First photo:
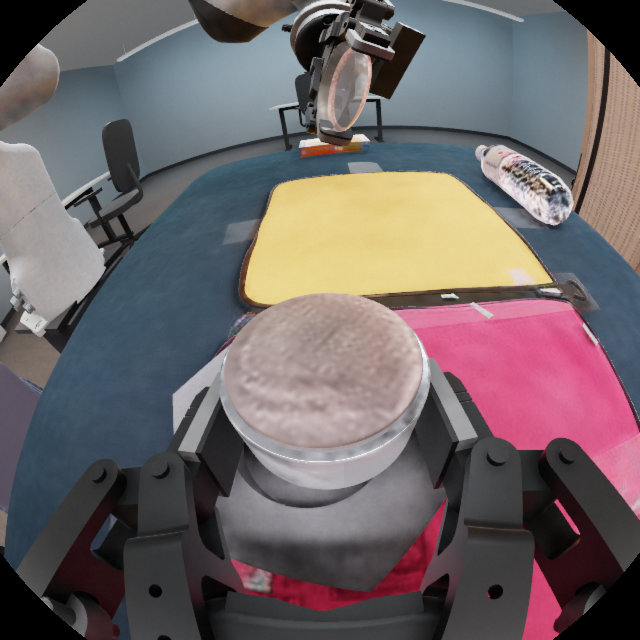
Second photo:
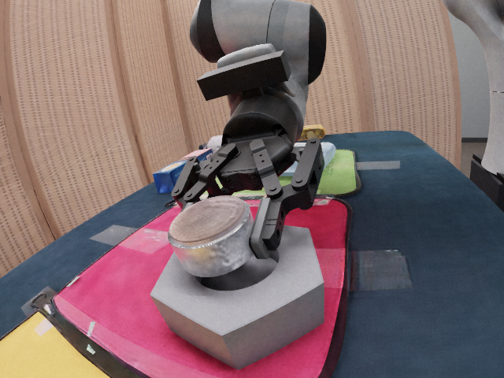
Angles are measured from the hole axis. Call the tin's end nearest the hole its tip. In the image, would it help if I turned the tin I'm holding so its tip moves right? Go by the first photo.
Yes

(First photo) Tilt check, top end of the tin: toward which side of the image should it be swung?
Left

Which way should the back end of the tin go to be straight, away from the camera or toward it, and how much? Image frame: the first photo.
Toward the camera, 6 degrees.

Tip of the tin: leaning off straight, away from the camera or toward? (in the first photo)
Toward

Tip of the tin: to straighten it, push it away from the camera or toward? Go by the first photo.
Away

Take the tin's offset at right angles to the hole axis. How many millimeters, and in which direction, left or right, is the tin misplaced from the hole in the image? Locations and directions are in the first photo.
9.3 mm, right

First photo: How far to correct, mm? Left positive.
9.3 mm

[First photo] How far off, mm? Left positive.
-9.3 mm
